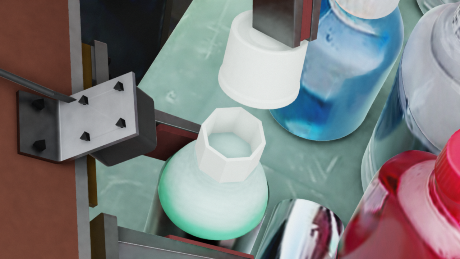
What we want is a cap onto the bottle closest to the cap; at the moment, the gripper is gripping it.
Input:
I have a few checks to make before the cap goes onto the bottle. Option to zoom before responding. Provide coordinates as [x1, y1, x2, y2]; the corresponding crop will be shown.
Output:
[150, 0, 360, 210]
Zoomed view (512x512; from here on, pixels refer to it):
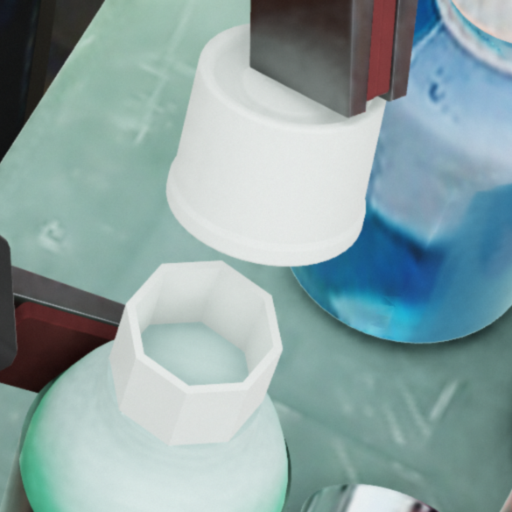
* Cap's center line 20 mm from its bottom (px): (286,106)
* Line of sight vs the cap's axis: 55 deg
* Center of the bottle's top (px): (204,326)
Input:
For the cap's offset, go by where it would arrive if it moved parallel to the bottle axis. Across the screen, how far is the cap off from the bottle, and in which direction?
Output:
3 mm to the right
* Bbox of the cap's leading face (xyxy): [165, 152, 360, 272]
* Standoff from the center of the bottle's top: 22 mm
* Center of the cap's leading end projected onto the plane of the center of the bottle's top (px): (236,286)
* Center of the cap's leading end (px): (263,211)
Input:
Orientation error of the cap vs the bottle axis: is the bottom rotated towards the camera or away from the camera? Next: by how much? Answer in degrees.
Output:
Towards, 21 deg
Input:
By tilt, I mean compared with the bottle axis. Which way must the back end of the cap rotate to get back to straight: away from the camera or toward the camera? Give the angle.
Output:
Toward the camera, 21°
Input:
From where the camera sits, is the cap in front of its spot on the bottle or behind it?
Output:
behind
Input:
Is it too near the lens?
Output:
No
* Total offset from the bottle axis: 10 mm
